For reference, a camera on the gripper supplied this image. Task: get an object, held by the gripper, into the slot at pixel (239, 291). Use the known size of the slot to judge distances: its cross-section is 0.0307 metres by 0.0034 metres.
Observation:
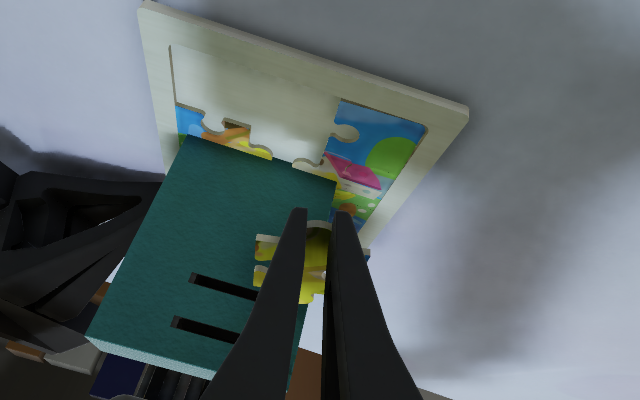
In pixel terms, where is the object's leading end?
(297, 300)
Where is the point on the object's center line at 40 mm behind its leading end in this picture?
(314, 244)
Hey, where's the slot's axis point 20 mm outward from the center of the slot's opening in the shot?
(243, 271)
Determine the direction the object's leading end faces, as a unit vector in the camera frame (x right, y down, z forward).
[-0.15, 0.55, 0.82]
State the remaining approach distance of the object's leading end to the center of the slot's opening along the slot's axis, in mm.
8.6 mm
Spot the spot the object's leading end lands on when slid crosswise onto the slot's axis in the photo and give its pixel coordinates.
(241, 283)
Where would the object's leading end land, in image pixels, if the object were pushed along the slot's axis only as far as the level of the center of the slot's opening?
(292, 307)
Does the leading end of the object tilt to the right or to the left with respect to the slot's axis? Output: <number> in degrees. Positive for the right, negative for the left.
5.8
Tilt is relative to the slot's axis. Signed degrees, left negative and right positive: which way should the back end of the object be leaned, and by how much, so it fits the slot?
+5.8°
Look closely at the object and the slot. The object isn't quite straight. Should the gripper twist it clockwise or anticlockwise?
clockwise
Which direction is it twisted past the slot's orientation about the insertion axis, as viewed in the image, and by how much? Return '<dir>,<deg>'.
counterclockwise,7.7
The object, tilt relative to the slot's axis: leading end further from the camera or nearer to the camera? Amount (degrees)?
nearer, 2.4 deg
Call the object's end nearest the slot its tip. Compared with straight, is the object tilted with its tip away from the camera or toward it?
It's tilted with its tip toward the camera.
